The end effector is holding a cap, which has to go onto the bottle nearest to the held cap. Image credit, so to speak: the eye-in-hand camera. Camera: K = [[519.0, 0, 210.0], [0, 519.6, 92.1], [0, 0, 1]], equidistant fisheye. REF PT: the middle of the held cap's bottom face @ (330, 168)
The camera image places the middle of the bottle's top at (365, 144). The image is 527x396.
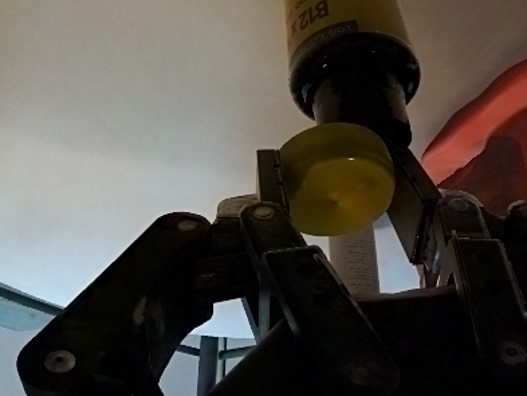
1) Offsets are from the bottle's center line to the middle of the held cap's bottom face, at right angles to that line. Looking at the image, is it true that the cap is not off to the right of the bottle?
Yes

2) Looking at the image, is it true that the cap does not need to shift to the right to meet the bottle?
No

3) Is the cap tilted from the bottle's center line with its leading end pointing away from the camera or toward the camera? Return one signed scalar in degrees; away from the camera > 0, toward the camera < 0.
13

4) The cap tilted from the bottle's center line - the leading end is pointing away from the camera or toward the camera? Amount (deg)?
Away, 13 degrees

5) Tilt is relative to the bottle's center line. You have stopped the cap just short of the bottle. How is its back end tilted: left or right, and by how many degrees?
Right, 6°

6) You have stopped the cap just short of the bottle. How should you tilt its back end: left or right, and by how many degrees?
Left, 6°
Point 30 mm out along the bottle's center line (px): (375, 224)
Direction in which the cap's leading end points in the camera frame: [0.02, -0.60, 0.80]
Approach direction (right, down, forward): [0.05, -0.78, 0.63]
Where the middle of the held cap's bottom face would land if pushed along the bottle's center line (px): (328, 148)
